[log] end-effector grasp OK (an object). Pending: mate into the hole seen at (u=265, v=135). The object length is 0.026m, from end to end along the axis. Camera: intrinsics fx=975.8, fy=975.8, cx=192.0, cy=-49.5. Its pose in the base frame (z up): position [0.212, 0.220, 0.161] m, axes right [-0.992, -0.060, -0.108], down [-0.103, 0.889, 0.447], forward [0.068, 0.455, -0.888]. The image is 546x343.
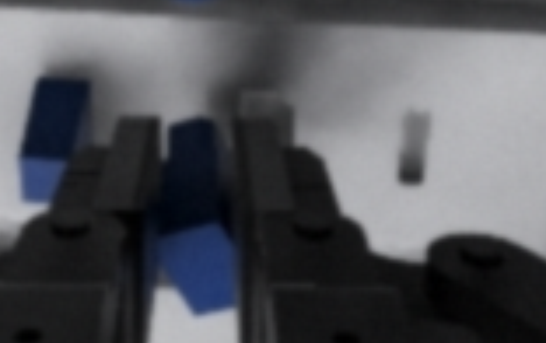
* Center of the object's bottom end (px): (206, 149)
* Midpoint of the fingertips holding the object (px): (195, 192)
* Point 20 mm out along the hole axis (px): (261, 209)
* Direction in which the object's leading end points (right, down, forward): [0.01, -0.58, 0.81]
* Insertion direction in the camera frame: [0.11, -0.45, 0.89]
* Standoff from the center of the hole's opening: 6.4 mm
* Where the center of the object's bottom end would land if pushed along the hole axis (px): (209, 128)
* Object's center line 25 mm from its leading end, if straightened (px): (190, 249)
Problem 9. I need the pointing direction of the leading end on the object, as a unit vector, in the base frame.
[0.11, -0.15, -0.98]
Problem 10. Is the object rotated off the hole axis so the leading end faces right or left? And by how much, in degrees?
Left, 6.1°
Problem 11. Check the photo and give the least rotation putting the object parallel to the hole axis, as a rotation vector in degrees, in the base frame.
[8, 6, 0]
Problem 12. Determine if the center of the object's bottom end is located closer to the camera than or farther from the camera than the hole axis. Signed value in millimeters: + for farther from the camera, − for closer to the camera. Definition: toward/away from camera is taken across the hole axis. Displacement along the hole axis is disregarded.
-0.2
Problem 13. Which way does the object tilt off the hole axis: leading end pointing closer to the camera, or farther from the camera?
Closer
